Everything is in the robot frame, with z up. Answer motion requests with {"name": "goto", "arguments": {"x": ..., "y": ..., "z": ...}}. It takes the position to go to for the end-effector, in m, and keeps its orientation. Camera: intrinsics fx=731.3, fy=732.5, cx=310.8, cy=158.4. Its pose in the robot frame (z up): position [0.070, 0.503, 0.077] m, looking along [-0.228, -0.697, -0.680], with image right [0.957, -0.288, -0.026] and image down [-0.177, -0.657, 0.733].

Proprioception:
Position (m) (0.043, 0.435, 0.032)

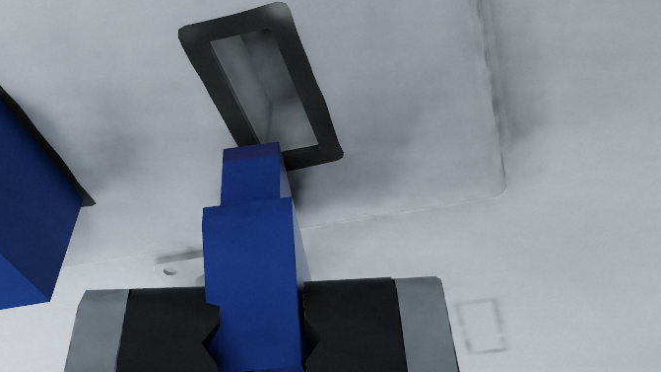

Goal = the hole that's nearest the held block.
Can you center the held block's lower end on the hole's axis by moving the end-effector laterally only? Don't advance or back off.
{"name": "goto", "arguments": {"x": 0.047, "y": 0.447, "z": 0.032}}
